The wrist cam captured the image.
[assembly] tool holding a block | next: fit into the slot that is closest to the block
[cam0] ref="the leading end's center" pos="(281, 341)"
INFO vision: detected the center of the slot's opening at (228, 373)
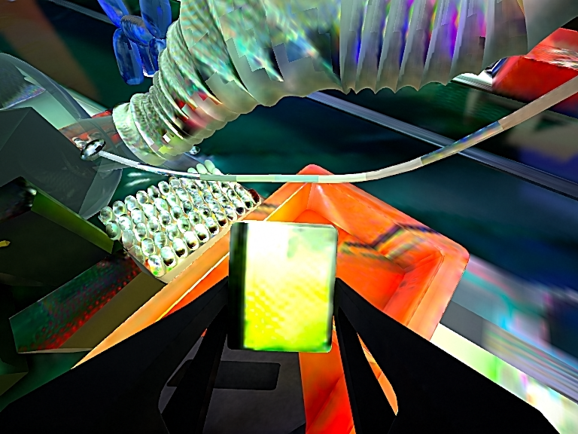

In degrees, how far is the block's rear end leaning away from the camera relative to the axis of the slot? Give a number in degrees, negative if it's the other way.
-1

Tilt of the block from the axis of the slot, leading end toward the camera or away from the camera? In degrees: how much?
Away, 1°

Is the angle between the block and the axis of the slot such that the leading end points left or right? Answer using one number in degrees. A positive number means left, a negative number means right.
-1

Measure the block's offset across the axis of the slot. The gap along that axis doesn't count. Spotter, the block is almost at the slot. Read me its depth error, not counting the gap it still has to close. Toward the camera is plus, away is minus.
+3.5 mm

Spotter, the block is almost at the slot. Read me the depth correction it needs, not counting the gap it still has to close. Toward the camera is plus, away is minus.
-3.5 mm
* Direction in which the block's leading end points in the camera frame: [-0.06, 1.00, 0.07]
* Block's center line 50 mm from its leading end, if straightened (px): (287, 249)
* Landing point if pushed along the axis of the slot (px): (279, 377)
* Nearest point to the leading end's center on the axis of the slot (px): (230, 337)
